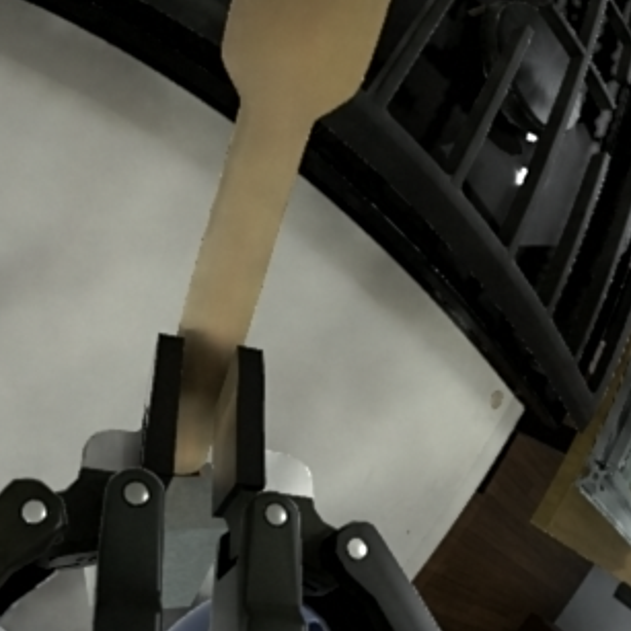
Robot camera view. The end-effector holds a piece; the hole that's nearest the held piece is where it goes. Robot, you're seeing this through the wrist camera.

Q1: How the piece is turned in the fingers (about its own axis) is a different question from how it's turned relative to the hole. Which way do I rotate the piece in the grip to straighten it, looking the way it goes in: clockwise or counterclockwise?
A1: counterclockwise
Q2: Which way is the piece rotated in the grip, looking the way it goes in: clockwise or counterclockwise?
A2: clockwise
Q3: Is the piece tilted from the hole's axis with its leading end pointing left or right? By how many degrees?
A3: 1° right
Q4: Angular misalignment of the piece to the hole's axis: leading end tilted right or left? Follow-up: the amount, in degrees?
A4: 1° right
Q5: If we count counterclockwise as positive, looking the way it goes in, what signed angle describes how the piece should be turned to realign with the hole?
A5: 20°
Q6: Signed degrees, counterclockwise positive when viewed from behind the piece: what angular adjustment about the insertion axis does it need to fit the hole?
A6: +20
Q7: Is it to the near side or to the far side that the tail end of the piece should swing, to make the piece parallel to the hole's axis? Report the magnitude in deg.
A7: 1° to the far side
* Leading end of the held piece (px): (173,471)
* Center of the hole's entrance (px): (172,473)
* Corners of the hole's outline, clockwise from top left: (144,469), (199,469), (200,476), (145,476)
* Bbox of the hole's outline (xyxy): [144, 469, 200, 476]
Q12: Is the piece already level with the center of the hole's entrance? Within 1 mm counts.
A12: Yes
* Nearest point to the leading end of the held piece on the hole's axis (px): (173,471)
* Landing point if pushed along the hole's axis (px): (172,472)
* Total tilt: 1°
